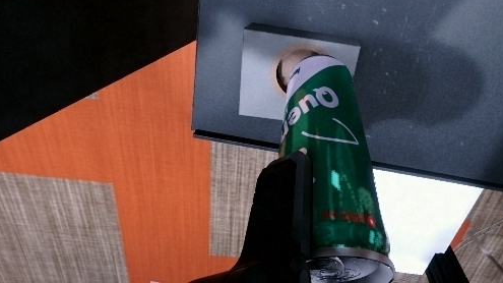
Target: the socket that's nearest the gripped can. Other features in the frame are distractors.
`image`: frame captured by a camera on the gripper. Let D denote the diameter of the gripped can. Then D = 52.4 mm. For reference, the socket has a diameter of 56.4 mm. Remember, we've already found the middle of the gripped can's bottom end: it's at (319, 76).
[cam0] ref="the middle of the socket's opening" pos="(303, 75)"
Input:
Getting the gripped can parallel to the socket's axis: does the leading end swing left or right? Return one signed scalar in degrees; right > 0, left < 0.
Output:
2

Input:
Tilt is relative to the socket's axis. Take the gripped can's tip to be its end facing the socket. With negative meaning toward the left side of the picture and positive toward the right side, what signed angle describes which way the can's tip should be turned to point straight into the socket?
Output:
+2°

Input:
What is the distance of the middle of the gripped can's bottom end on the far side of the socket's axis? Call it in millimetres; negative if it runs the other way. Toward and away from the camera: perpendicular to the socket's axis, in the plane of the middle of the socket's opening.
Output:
-16.0

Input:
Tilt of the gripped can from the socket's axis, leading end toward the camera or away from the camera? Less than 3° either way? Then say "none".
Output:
Toward

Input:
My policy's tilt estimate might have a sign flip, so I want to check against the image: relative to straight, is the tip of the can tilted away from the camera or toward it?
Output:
The tip is tilted toward the camera.
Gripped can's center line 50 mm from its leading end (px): (321, 121)
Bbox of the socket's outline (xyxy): [276, 49, 330, 99]
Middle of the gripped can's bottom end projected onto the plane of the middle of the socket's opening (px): (319, 61)
